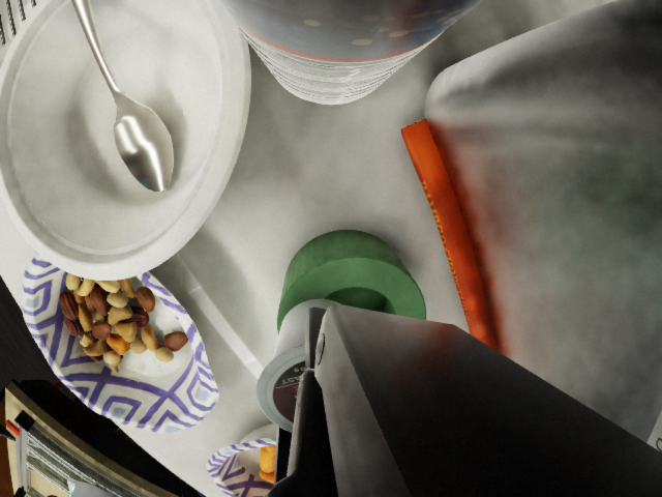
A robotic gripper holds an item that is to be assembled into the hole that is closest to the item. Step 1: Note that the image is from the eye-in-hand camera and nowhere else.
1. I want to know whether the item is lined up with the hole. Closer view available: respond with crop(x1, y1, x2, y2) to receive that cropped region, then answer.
crop(210, 170, 470, 430)
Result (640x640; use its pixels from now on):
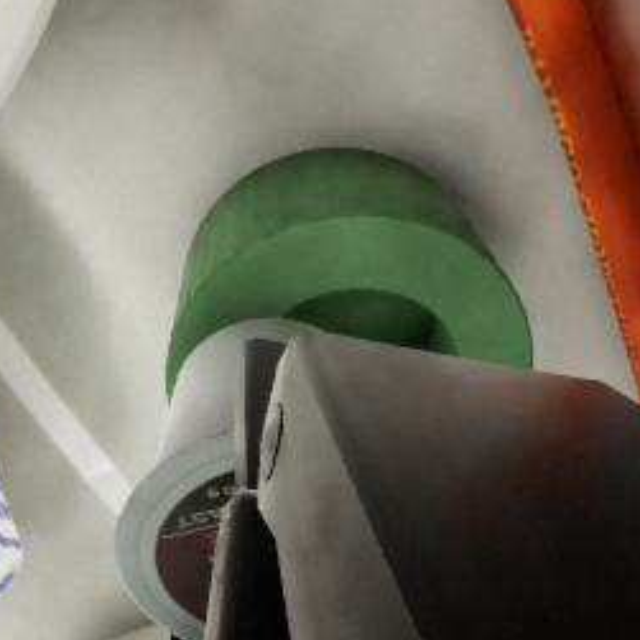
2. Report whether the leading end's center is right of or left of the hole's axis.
left
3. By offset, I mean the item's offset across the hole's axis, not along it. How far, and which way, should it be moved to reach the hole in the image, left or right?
17 mm right
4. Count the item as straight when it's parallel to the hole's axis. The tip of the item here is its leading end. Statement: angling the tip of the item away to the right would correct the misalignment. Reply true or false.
true
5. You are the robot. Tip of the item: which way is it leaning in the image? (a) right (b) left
b
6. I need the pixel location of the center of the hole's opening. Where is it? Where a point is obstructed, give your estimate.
[353, 388]
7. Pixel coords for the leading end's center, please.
[268, 396]
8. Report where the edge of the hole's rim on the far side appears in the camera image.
[360, 473]
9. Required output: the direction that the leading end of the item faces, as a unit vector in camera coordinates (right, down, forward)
[-0.09, -0.33, 0.94]
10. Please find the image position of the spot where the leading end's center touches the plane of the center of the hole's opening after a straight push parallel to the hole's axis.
[268, 394]
